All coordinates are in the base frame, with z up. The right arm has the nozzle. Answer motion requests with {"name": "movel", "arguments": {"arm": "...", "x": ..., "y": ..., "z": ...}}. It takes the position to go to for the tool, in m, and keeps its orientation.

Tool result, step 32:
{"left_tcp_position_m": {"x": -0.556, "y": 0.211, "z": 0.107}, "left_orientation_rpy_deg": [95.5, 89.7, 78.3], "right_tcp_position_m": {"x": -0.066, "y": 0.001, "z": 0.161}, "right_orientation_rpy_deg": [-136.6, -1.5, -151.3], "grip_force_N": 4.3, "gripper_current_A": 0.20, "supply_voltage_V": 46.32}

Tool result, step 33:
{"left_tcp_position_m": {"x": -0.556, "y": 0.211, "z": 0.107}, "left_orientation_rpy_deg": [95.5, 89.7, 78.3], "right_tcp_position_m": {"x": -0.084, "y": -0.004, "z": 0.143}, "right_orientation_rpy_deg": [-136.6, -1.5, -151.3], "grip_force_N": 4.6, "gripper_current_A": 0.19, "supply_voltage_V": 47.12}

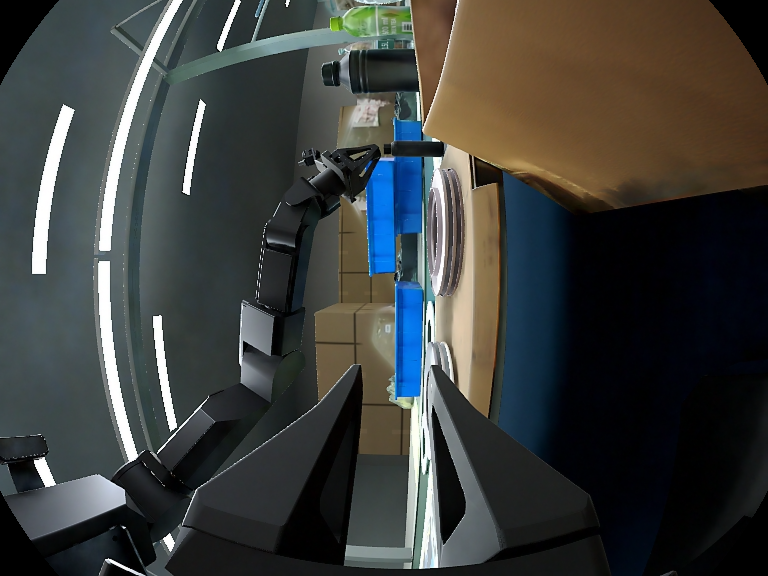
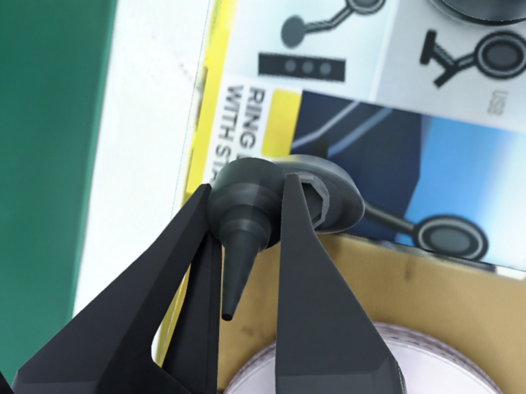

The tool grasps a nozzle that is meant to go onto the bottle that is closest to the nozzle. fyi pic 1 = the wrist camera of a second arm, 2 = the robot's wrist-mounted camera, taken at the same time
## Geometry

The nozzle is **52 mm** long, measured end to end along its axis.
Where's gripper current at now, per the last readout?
0.19 A
